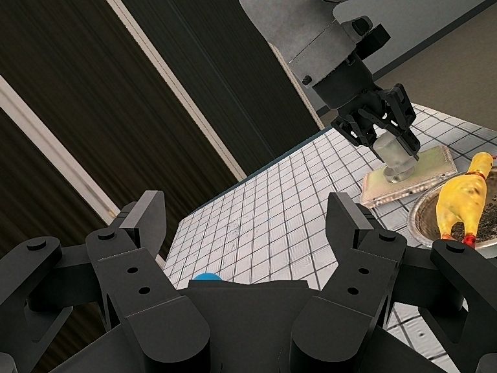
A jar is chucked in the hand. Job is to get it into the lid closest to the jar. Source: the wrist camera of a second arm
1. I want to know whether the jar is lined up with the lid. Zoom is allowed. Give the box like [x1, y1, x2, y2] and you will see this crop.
[360, 110, 460, 210]
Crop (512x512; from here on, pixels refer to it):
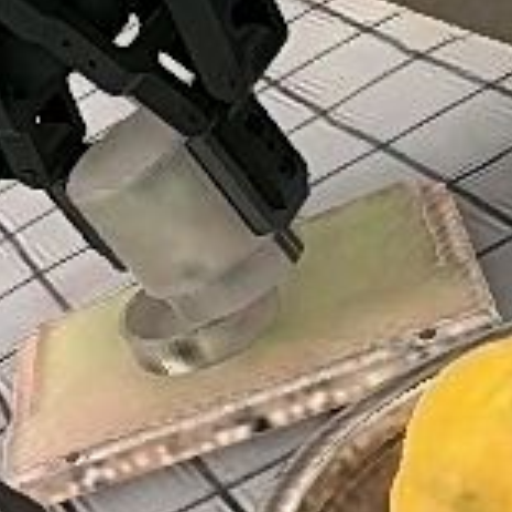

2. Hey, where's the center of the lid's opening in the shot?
[190, 296]

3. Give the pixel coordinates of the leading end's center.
[240, 274]

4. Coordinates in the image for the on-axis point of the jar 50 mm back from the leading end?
[140, 151]

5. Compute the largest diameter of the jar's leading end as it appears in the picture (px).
149 px

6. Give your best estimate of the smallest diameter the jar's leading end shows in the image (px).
58 px

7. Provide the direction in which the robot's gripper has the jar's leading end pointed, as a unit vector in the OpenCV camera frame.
[0.68, 0.71, 0.19]

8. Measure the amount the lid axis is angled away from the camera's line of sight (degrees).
62.9 degrees

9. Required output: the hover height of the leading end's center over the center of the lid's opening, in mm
5.2 mm

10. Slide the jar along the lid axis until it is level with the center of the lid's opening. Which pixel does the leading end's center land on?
[247, 288]

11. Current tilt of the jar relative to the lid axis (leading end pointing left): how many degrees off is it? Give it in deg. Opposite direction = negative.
-9.5

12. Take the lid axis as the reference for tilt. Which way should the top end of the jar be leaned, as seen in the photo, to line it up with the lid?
Right

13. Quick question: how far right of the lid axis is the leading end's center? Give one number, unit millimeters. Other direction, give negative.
15.4

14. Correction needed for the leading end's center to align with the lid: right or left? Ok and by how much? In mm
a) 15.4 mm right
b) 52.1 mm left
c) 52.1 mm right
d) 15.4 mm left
d

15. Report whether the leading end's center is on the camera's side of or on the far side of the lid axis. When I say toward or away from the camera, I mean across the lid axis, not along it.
camera's side

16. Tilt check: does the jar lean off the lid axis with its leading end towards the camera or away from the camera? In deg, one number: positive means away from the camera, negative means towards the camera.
-2.8

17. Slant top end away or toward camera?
toward
